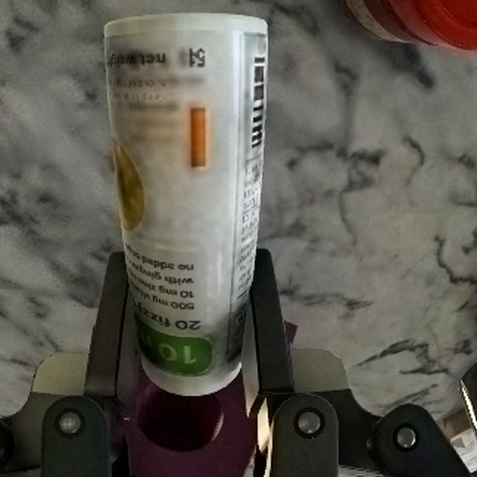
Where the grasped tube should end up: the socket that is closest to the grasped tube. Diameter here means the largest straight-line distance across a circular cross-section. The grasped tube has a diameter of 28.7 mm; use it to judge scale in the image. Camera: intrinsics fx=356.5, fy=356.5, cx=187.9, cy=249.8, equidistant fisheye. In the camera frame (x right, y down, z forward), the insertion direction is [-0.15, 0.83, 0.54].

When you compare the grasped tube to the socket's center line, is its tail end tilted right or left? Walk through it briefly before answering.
Leading end at (192, 354)
50 mm back along its center line: (188, 186)
If it were straight, that would be at (231, 189)
The difference has a component of 42.1 px left
At about 5.03 px/mm, that's 42.1 / 5.03 = 8.4 mm
Its tail end leans asin(8.4 / 50) = 10° that way, so its leading end points right
Final answer: Left
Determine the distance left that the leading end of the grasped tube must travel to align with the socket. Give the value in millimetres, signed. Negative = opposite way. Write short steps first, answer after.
Leading end at (192, 354), socket at (179, 412)
Gap along the axis ≈ 32.1 mm
Pushed straight in, it lands at (177, 411)
Its miss has a component of 2.0 px left
Scale that way ≈ 2.89 px/mm
Offset = 2.0 / 2.89 = 0.7 mm
Final answer: -0.7
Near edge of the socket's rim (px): (169, 449)
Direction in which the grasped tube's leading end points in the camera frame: [0.02, 0.84, 0.54]
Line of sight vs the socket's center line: 31°
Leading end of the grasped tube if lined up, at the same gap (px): (194, 355)
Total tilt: 10°
